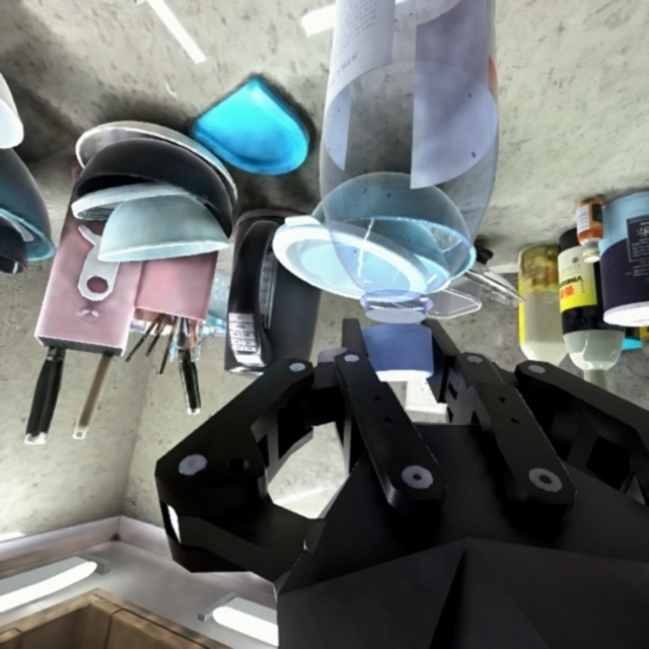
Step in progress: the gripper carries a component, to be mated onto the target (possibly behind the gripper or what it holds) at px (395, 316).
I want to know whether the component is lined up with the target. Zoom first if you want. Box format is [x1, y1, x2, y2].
[330, 280, 450, 400]
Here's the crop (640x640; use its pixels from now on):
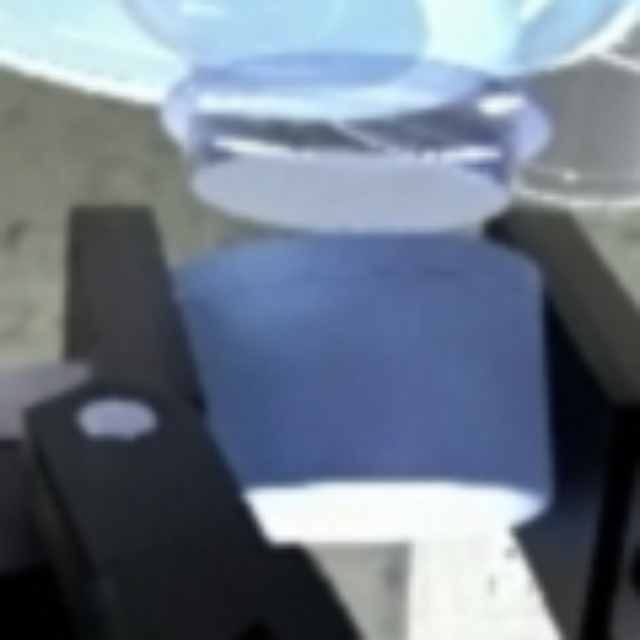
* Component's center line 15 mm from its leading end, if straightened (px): (335, 471)
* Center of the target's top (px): (347, 195)
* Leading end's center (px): (345, 284)
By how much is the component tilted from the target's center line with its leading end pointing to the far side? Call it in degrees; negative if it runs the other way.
3
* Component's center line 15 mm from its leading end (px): (355, 470)
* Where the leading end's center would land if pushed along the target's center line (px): (350, 207)
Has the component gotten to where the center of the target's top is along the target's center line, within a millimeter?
No
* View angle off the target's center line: 75°
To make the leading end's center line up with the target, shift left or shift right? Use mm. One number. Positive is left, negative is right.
0.3
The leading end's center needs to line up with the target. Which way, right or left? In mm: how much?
Left, 0.3 mm
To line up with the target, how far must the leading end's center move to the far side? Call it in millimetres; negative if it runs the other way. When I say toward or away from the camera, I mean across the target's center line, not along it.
-3.6
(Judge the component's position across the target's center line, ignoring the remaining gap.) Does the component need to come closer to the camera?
Yes.
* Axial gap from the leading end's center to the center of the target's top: 6.4 mm
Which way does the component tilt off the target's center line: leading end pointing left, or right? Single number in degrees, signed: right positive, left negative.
-6
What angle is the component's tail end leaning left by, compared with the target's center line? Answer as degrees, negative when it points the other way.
-6
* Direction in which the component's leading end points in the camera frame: [0.00, -0.96, 0.29]
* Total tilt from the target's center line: 7°
